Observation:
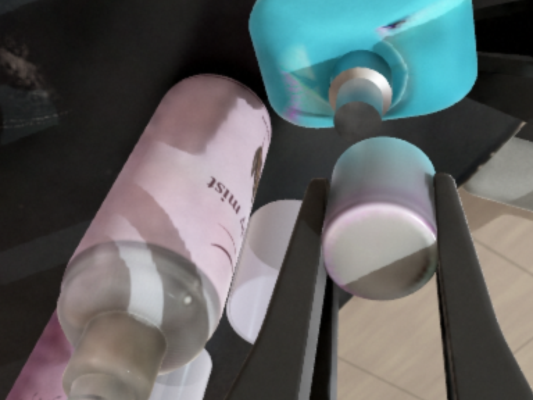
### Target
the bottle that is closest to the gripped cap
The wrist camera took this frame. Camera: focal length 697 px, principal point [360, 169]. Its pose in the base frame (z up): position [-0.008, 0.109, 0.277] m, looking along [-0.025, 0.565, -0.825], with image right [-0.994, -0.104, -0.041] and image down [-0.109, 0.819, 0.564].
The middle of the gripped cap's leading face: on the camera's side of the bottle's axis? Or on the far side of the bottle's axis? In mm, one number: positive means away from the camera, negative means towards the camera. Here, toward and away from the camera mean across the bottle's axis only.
9
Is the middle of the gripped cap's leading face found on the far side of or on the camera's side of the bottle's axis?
far side
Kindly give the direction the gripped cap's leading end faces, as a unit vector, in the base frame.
[-0.03, 0.08, -1.00]
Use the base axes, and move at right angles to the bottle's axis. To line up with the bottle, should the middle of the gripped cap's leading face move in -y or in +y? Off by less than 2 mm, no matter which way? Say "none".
-y
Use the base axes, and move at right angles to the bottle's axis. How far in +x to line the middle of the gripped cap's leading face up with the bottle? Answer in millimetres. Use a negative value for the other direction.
7
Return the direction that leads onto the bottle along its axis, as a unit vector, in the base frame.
[0.00, 0.00, -1.00]
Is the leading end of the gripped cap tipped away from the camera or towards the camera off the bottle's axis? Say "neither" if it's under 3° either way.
away
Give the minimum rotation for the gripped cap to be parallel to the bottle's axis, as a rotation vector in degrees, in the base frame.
[-4, -2, 0]
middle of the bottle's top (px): [357, 122]
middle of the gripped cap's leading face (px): [384, 183]
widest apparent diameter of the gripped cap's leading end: 105 px
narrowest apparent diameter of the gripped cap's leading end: 89 px
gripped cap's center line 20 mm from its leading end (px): [380, 241]
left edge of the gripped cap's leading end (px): [331, 180]
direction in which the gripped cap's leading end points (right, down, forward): [0.06, -0.50, 0.87]
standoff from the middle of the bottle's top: 9 mm
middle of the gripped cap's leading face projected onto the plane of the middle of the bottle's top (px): [384, 159]
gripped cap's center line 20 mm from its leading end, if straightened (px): [382, 248]
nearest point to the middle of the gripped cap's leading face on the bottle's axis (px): [355, 145]
